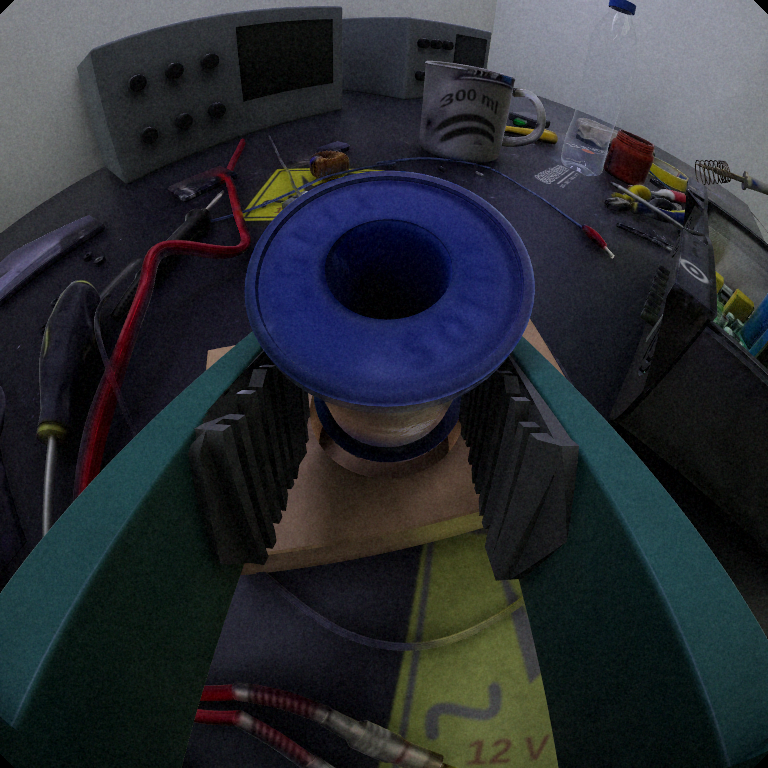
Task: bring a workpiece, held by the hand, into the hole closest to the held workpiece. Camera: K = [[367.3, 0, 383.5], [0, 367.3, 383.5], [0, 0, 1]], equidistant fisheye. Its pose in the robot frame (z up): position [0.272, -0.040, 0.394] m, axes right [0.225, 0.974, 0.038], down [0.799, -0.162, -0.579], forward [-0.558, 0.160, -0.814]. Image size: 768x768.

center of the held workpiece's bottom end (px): (389, 389)
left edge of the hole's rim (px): (310, 399)
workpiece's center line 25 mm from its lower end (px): (388, 348)
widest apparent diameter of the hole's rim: 153 px
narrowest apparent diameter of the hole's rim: 130 px
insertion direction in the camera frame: [-0.04, 0.58, 0.81]
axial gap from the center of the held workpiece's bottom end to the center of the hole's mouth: 8 mm
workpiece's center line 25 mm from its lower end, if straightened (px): (394, 321)
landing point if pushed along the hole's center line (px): (387, 405)
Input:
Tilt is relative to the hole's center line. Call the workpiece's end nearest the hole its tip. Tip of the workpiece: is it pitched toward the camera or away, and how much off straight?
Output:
Away, 15°
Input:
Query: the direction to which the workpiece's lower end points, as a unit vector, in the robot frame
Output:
[-0.24, 0.11, -0.96]
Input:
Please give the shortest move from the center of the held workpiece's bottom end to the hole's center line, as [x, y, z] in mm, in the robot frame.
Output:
[0.1, -0.2, 0.0]
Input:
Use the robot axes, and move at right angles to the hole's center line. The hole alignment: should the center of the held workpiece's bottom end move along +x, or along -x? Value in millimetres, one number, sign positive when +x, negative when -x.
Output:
0
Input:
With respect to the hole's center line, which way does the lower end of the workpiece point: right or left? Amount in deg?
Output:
2° right
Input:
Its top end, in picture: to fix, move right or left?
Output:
right
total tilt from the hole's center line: 16°
